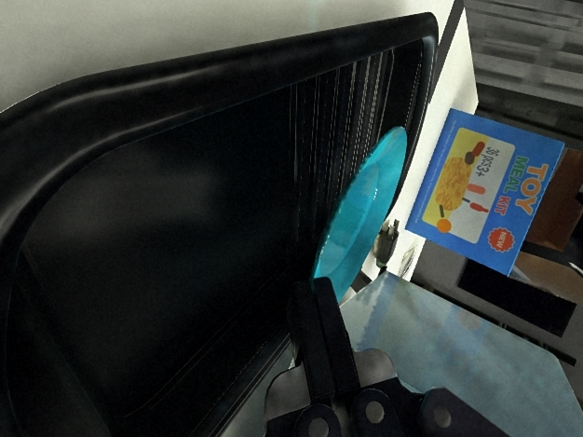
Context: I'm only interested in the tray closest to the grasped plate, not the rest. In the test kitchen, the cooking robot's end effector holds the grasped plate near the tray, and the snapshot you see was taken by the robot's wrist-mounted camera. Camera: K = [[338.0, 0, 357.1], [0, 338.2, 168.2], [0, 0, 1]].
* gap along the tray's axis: 6 mm
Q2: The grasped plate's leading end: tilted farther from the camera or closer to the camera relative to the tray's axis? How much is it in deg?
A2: closer, 4°
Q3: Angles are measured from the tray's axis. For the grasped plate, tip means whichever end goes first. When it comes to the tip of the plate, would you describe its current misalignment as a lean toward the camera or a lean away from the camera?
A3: Toward
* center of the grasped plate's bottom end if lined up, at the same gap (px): (349, 205)
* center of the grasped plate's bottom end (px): (348, 217)
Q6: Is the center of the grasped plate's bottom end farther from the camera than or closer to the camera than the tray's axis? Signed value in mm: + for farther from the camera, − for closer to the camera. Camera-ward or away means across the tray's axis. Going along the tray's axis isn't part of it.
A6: 6
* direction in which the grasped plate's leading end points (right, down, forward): [-0.88, -0.38, 0.28]
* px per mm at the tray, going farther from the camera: 0.8
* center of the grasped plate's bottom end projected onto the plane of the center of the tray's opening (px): (338, 212)
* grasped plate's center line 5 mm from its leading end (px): (357, 221)
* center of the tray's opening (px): (338, 200)
